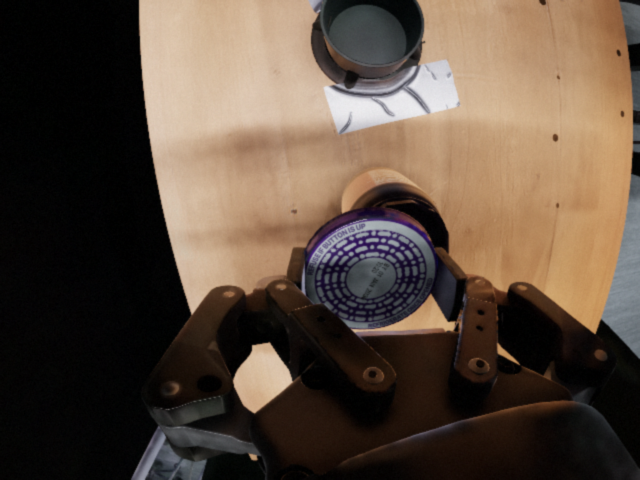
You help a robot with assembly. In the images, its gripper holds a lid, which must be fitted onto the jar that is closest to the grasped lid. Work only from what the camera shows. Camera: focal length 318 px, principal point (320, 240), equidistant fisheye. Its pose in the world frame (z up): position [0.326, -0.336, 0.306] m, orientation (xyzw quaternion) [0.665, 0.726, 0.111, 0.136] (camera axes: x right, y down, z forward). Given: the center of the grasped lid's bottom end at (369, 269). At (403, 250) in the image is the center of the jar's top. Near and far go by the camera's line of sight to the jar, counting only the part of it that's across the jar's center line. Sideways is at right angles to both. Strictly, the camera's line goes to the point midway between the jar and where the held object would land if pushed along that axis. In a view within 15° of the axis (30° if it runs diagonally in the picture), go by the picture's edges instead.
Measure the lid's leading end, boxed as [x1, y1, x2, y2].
[300, 206, 434, 319]

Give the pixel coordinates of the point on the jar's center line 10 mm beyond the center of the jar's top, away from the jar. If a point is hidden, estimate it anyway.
(406, 256)

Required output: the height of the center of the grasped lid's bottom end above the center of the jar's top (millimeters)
34.8

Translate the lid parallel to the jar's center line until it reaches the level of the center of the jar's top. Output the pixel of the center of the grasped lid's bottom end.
(363, 244)

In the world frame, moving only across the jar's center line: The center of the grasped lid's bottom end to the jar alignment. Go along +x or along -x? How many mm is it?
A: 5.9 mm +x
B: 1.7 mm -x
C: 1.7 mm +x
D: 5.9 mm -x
C

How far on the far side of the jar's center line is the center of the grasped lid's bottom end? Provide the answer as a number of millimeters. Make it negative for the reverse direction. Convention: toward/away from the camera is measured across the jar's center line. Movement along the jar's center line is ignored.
-13.0

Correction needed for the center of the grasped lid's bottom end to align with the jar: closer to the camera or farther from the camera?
Farther

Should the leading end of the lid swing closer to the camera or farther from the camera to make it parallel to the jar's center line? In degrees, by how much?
9 degrees farther

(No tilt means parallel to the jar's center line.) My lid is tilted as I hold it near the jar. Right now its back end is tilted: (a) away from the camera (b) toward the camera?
a

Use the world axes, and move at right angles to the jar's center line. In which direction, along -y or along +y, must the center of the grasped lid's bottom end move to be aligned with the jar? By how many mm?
24.8 mm +y

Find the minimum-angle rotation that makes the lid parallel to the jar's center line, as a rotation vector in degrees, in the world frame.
[4, -8, 0]

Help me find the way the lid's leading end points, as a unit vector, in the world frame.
[-0.15, -0.07, -0.99]
